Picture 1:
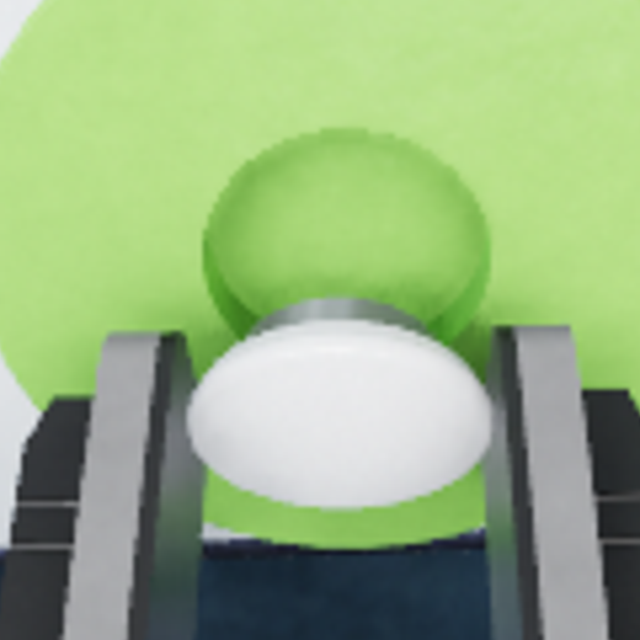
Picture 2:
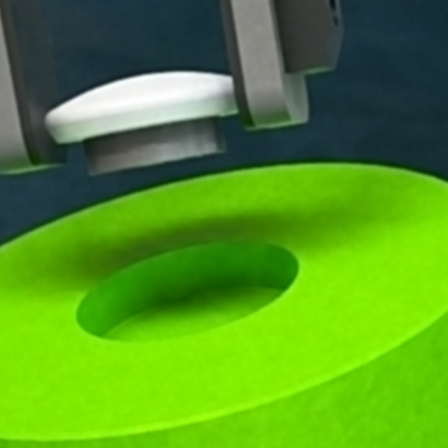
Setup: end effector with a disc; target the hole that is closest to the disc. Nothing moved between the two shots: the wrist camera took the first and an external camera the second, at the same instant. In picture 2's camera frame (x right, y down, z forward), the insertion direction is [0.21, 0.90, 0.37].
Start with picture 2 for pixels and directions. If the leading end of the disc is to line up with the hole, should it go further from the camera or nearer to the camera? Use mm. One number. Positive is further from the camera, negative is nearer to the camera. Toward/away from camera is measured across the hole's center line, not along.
0.5
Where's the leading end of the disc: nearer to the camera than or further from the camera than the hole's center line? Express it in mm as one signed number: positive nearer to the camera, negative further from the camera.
0.5
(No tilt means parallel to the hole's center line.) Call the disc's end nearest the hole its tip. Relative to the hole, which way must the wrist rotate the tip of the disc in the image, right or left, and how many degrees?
Right, 4 degrees
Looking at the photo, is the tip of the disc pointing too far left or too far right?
It's pointing too far left.
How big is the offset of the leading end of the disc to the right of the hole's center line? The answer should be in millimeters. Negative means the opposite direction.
0.3
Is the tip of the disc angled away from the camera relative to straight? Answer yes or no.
no
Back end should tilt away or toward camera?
toward
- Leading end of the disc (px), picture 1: (340, 357)
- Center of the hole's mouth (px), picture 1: (346, 261)
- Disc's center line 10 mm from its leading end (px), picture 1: (340, 447)
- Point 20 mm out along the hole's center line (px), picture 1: (345, 364)
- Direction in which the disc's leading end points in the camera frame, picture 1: [0.01, -0.85, 0.52]
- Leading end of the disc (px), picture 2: (157, 163)
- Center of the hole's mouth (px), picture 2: (187, 290)
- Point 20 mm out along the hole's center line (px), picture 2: (154, 158)
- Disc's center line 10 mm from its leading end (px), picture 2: (144, 90)
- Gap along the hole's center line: 19.5 mm
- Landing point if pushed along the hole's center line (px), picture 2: (189, 291)
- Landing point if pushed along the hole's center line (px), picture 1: (342, 258)
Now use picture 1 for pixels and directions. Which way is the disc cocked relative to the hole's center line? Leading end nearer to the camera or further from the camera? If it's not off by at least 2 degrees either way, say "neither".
Nearer
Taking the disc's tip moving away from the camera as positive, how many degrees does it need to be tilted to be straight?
21°
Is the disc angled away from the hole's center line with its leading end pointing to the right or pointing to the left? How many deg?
Left, 1 degree
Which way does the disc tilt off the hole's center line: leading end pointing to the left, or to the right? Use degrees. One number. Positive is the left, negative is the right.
1
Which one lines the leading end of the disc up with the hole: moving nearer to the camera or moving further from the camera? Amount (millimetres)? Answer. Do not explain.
Further, 0.4 mm
